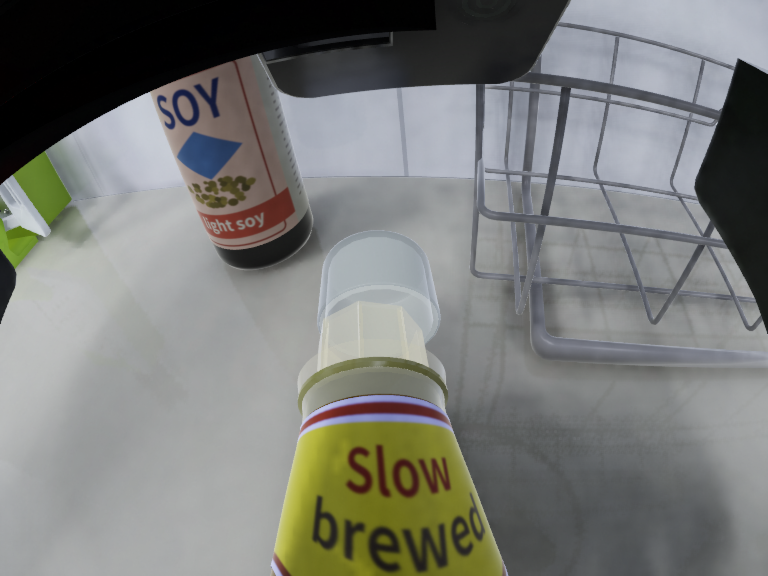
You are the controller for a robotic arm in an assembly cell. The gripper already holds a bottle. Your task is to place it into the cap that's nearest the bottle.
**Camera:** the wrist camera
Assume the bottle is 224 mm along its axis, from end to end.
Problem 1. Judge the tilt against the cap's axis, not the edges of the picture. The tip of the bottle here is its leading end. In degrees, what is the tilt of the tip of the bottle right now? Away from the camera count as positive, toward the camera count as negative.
+6°

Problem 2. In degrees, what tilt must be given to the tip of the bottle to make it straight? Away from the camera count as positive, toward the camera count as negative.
-6°

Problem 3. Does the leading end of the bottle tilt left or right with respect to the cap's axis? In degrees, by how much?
Left, 1°

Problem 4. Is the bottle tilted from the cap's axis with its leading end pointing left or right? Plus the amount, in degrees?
Left, 1°
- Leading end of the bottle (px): [369, 338]
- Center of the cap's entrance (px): [379, 326]
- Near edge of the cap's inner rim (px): [378, 288]
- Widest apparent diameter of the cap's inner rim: 107 px
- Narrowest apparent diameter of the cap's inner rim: 66 px
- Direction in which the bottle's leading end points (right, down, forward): [-0.07, -0.65, 0.75]
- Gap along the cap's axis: 4 mm
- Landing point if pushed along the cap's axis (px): [369, 327]
